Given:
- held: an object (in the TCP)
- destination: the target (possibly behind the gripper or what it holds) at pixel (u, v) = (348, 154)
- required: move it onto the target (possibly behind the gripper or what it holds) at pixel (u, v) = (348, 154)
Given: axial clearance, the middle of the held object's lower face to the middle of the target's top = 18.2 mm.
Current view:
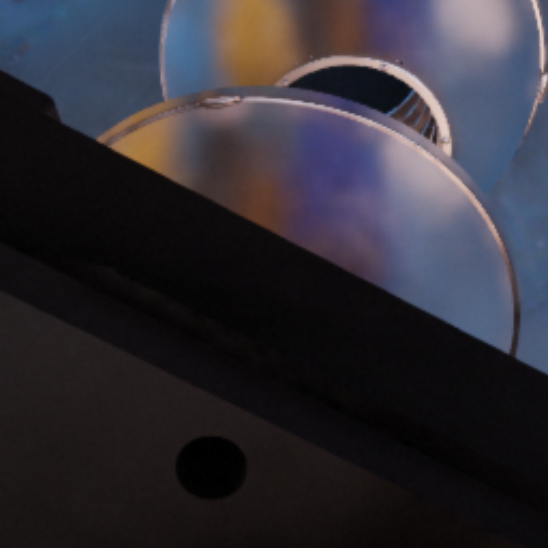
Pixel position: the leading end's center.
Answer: (270, 308)
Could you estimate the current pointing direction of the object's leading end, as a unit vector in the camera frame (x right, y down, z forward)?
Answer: [0.12, -0.51, 0.85]
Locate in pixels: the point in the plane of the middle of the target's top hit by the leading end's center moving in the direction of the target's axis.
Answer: (278, 252)
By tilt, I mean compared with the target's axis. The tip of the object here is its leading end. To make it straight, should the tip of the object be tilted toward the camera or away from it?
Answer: The tip should be tilted 6.1° away from the camera.
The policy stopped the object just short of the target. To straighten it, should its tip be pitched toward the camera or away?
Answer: Its tip should be pitched away from the camera.
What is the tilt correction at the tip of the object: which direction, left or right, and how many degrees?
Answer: Left, 2.0°
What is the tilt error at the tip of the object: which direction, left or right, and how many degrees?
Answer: Right, 2.0°
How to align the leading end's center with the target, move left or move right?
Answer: right
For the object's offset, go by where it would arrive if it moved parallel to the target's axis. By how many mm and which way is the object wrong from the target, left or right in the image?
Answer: 9.4 mm left
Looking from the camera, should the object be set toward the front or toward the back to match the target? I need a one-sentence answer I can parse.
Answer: It should be set toward the front.
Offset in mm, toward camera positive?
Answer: -17.7 mm
